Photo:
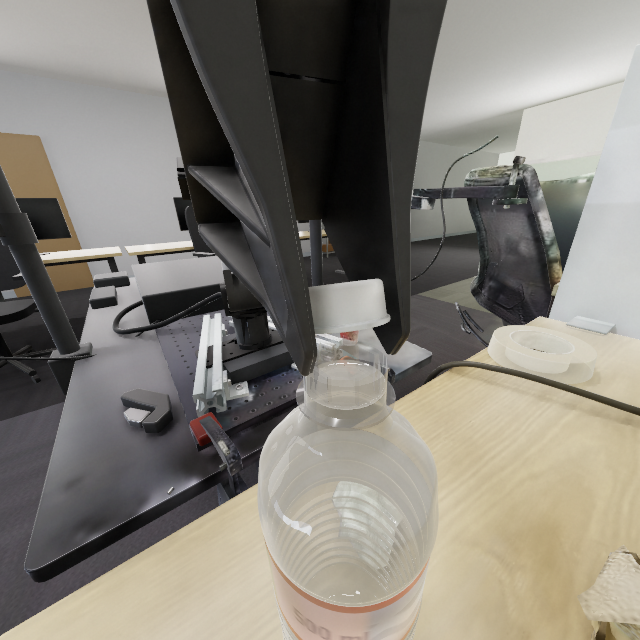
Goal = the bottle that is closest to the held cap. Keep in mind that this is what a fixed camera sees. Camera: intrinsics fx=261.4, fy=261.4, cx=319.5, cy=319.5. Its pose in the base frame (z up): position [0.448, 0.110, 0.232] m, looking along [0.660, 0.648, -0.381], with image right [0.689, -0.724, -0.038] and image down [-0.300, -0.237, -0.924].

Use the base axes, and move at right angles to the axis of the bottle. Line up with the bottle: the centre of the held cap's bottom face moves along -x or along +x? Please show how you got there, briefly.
Move right ≈ 0.8 mm, along [0.63, -0.78, 0.00]
Move farther from the camera ≈ -6.0 mm, along [0.78, 0.63, 0.00]
x: 0.8 × 0.63 + -6.0 × 0.78 = -4.2 mm
So: -x
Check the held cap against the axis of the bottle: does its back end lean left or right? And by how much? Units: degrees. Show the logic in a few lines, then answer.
Leading end at x=341, y=324
10 mm back along its center line: x=338, y=291
If it were straight, that would be at x=341, y=292
The difference has a component of 3.6 px left
At about 3.39 px/mm, that's 3.6 / 3.39 = 1.1 mm
Its back end leans asin(1.1 / 10) = 6° that way, so its leading end points right
So: 6° left
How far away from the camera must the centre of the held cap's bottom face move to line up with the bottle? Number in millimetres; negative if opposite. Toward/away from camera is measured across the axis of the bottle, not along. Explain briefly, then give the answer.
Leading end at x=341, y=324, bottle at x=344, y=359
Gap along the axis ≈ 8.9 mm
Pushed straight on, it lands at x=342, y=349
Its miss has a component of 9.8 px farther from the camera
Scale that way ≈ 1.64 px/mm
Offset = 9.8 / 1.64 = 6.0 mm
So: -6.0
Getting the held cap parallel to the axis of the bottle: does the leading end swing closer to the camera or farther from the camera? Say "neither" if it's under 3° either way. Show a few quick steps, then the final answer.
If it were straight, the held cap would be seen about 67° from end-on
It's seen about 81° from end-on
Its back end leans 81 - 67 = 14° farther from the camera, so its leading end points closer to the camera
So: Farther
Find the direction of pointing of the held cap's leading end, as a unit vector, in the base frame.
[-0.13, -0.24, -0.96]
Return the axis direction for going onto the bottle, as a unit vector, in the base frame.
[0.00, 0.00, -1.00]
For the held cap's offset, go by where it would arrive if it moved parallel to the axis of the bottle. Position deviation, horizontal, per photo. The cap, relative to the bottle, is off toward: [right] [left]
Left
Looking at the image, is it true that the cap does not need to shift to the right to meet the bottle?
No
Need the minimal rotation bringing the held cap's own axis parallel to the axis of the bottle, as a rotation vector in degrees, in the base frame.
[14, -8, 0]
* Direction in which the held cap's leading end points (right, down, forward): [0.12, 0.98, 0.12]
